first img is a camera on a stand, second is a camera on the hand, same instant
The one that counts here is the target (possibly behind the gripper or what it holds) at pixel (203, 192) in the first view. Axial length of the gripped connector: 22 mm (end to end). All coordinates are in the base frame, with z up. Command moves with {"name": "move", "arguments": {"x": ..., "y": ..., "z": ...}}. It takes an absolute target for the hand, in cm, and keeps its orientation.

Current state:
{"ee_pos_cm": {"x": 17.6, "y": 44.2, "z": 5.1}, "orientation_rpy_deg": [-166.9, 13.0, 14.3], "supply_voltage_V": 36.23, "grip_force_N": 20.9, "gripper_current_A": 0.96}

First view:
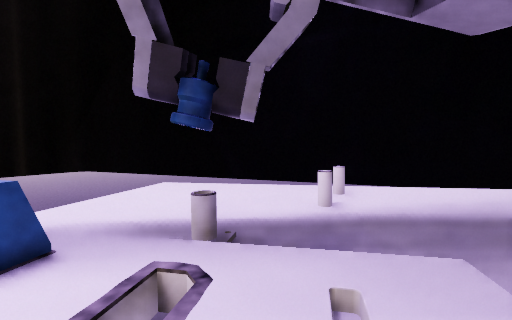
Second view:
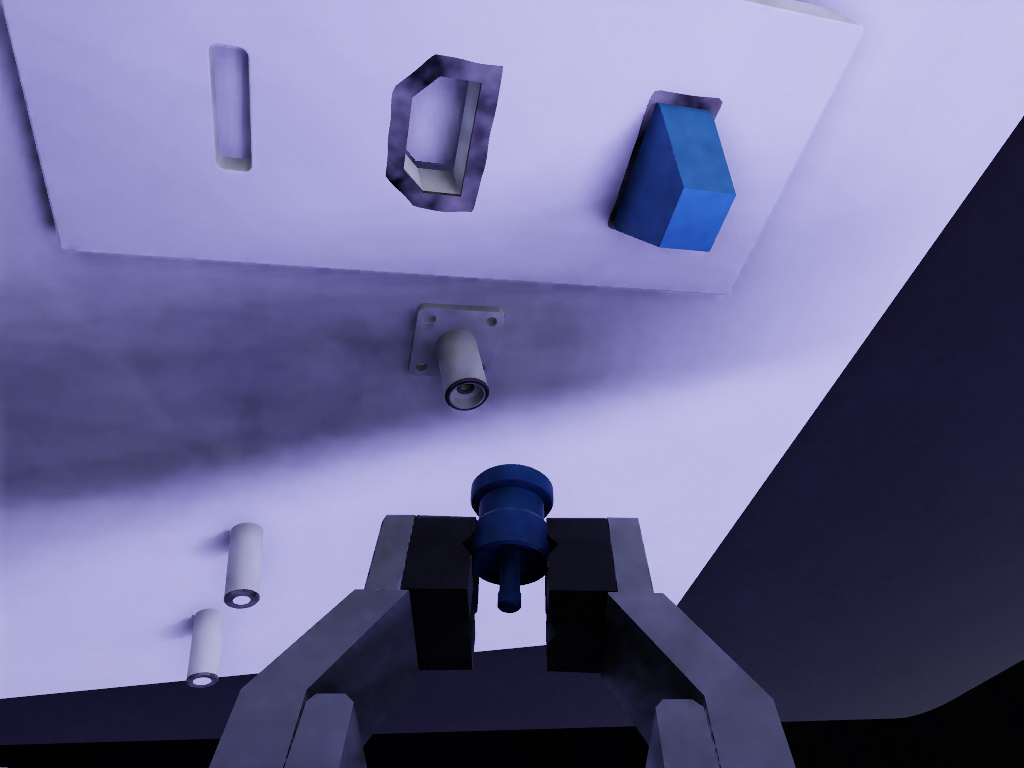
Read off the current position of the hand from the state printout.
{"x": 17.6, "y": 44.2, "z": 5.1}
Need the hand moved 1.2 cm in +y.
{"name": "move", "arguments": {"x": 17.6, "y": 45.4, "z": 5.1}}
